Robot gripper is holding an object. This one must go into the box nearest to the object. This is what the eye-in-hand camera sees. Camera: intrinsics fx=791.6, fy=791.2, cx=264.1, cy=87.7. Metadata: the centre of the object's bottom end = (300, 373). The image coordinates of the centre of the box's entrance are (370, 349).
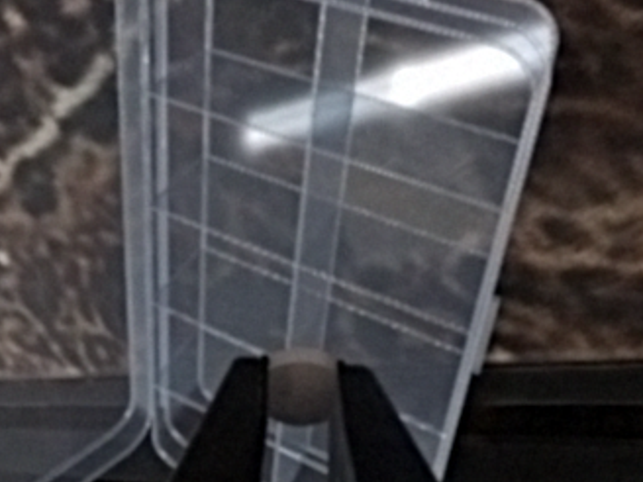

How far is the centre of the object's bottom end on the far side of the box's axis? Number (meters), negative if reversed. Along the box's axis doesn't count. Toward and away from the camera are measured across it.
-0.020
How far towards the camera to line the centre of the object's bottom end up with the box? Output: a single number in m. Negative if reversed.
-0.020
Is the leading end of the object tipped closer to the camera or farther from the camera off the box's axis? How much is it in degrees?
10° farther
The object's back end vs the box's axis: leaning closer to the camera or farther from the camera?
Closer
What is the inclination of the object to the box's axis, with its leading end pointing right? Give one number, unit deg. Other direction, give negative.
-24
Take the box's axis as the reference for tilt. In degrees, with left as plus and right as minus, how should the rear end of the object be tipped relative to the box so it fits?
+24°
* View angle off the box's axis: 49°
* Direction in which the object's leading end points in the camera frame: [0.02, -0.46, 0.89]
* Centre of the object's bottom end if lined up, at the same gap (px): (305, 476)
